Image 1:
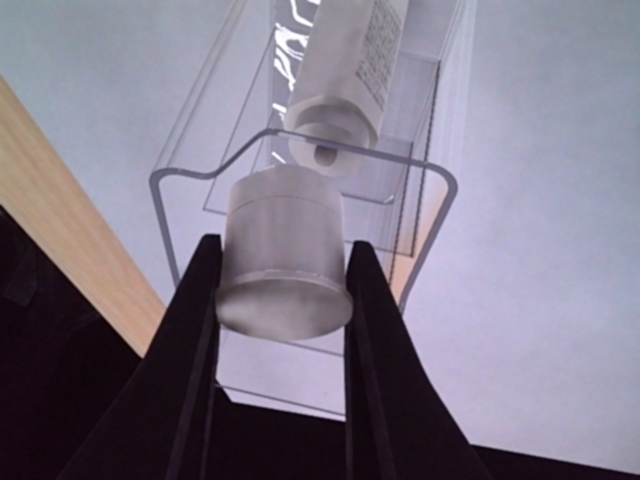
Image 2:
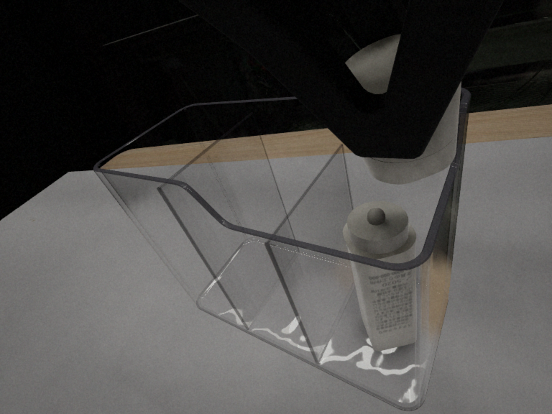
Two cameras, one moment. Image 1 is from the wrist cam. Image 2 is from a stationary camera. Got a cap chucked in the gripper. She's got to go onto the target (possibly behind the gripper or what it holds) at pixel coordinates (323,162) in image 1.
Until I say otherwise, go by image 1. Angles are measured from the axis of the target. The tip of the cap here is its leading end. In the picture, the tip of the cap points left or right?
left
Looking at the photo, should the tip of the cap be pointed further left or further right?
It should be pointed further right.
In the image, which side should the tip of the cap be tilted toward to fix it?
Right
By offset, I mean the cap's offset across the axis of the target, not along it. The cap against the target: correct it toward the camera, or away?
away
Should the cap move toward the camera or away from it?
away
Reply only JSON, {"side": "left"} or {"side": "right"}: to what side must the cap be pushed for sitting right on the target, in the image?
{"side": "right"}
